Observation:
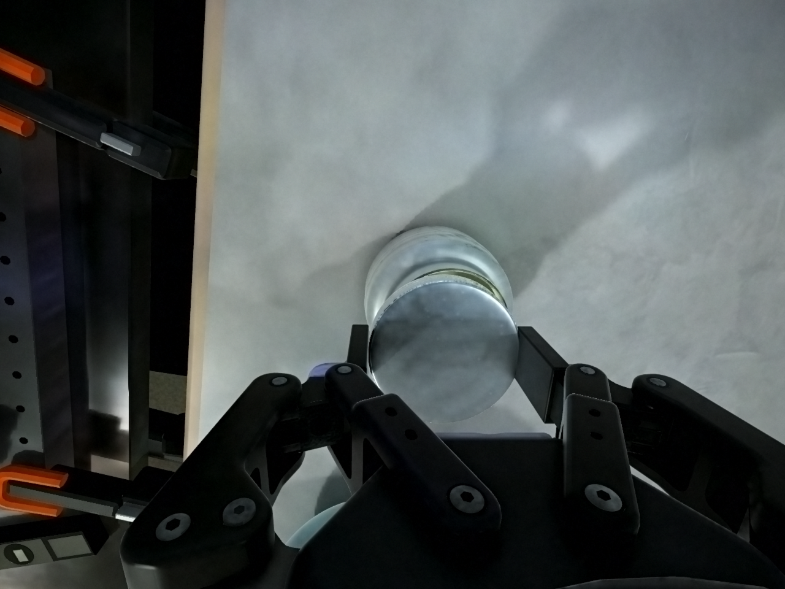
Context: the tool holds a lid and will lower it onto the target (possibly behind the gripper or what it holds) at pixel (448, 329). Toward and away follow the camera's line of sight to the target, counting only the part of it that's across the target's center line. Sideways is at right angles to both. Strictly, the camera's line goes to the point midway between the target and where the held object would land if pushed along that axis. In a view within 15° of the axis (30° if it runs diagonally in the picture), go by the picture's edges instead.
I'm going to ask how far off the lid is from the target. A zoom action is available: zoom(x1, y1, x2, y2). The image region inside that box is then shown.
zoom(270, 160, 530, 420)
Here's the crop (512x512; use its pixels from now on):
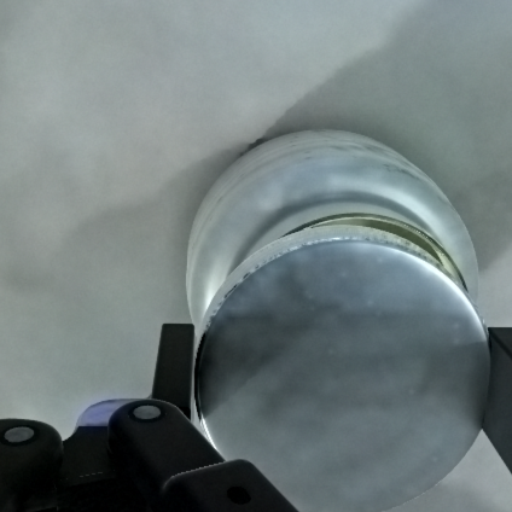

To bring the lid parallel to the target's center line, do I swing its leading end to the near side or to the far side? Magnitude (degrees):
Near side, 4°
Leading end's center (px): (336, 363)
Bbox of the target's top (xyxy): [227, 212, 471, 441]
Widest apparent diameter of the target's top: 247 px
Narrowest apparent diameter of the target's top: 221 px
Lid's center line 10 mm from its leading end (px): (343, 380)
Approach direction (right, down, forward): [-0.04, -0.31, 0.95]
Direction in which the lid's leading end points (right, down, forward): [-0.02, -0.25, 0.97]
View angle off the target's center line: 25°
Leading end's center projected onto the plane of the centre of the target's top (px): (329, 342)
